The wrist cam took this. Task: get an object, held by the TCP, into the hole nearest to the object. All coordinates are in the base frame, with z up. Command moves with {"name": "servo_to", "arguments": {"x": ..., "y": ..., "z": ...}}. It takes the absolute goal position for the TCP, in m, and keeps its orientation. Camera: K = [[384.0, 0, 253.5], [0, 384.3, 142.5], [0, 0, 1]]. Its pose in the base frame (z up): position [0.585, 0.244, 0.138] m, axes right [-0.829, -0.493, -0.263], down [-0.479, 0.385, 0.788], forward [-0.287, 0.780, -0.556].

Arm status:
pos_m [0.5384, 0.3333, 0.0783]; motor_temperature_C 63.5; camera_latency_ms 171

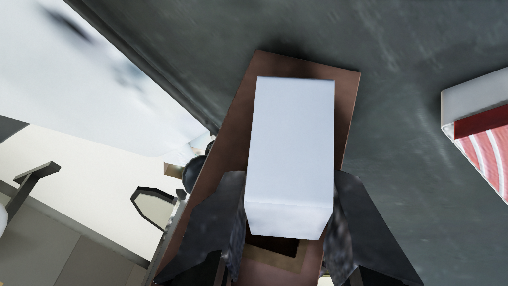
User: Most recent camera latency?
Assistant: 171 ms
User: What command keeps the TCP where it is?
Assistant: {"name": "servo_to", "arguments": {"x": 0.5384, "y": 0.3333, "z": 0.0783}}
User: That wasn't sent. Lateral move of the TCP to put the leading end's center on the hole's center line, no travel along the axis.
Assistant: {"name": "servo_to", "arguments": {"x": 0.5411, "y": 0.3348, "z": 0.0806}}
